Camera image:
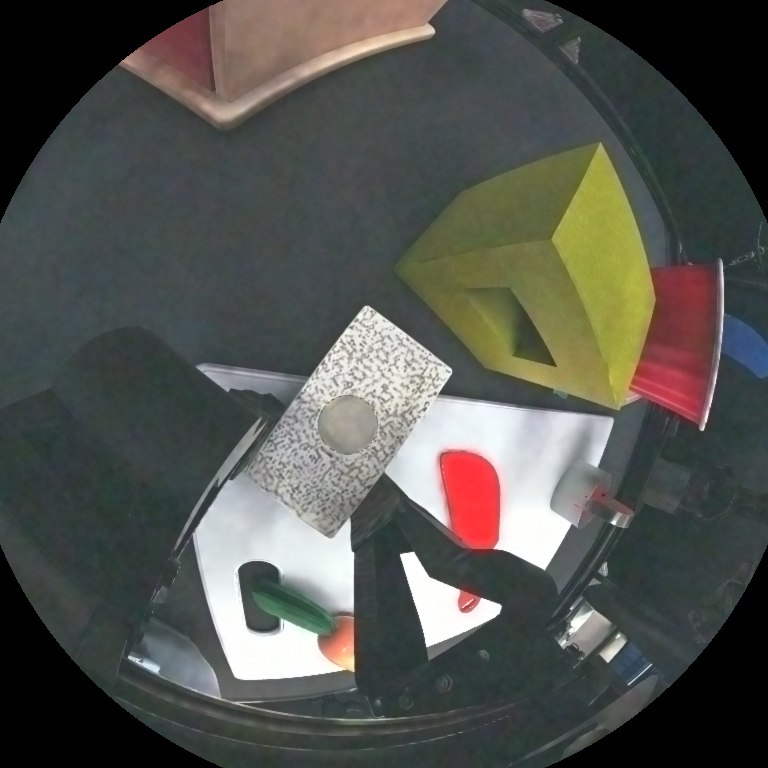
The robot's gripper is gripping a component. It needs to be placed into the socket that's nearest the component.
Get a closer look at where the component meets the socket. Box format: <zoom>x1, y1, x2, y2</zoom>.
<zoom>170, 150, 630, 610</zoom>
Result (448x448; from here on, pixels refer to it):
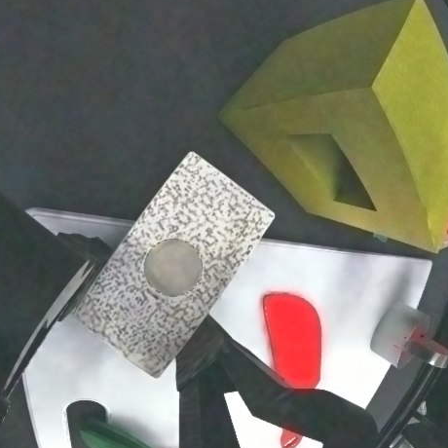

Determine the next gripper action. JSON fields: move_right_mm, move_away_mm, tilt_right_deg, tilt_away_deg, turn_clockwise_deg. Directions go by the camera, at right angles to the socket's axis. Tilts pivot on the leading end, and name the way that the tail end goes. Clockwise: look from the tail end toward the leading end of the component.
{"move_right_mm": 28.5, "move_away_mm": -10.6, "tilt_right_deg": -2, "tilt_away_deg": 4, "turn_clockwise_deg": 19}

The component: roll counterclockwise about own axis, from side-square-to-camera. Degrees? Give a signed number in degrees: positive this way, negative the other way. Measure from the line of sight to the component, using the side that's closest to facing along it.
-7

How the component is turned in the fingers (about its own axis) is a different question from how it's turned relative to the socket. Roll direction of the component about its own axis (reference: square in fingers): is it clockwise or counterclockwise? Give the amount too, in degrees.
counterclockwise, 10°

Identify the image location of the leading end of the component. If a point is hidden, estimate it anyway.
(226, 187)

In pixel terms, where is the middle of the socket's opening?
(332, 173)

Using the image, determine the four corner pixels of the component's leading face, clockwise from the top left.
(190, 149), (276, 214), (254, 218), (183, 165)

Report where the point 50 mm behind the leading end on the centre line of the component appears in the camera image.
(148, 299)

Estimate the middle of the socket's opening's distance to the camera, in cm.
10.2 cm

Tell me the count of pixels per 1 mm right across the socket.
2.8

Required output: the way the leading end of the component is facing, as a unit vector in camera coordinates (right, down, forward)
[0.56, -0.82, 0.13]

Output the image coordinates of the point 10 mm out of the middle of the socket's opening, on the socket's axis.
(318, 195)

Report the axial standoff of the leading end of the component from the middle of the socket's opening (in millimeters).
25 mm

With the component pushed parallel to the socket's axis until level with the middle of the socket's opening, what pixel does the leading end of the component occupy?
(263, 138)
